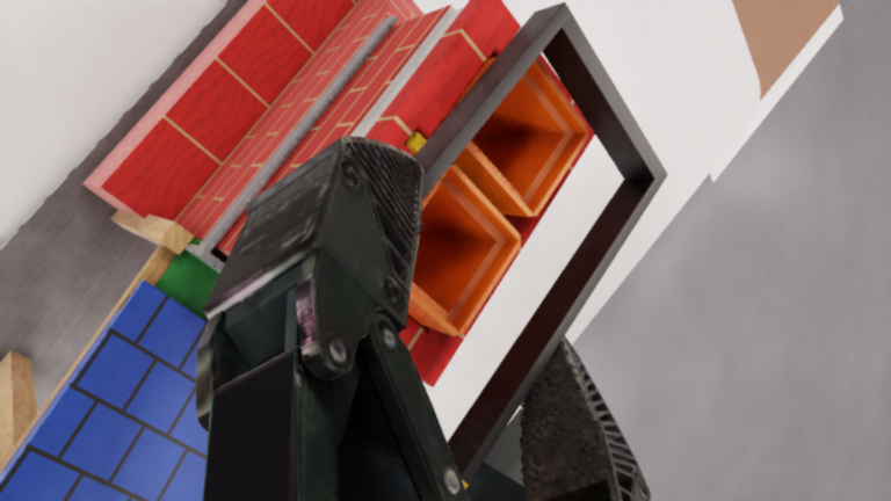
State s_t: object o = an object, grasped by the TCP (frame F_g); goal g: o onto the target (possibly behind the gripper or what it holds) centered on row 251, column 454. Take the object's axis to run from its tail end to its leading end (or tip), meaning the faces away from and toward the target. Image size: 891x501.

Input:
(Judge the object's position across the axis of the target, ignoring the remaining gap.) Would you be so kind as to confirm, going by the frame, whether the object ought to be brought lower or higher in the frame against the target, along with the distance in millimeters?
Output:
Higher, 3.2 mm

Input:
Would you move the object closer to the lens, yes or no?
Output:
Yes

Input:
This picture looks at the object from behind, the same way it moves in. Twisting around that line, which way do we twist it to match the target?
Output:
Counterclockwise.

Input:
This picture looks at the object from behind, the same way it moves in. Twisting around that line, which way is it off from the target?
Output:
Clockwise.
